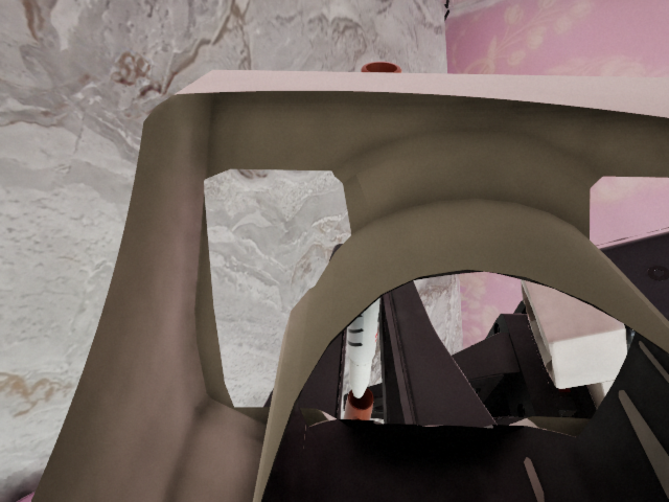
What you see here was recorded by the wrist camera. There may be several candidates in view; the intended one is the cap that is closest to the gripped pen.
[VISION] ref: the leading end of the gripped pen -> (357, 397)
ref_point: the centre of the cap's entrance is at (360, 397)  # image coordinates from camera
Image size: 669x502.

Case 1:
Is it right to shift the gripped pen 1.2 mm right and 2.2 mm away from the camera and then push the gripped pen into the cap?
No. Tilt the gripped pen's rear end 3.5° right and 5.4° towards the camera, pivoting on its leading end. Then make that move, and guide it straight in.

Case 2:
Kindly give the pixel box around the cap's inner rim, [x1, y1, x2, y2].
[349, 387, 371, 408]

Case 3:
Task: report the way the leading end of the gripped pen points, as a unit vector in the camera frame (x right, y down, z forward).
[0.00, 0.74, 0.67]

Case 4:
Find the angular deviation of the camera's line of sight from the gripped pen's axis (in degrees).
29.6

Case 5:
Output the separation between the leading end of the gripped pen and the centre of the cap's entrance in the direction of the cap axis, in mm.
4.9

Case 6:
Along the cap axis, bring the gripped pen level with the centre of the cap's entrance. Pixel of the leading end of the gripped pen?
(356, 402)
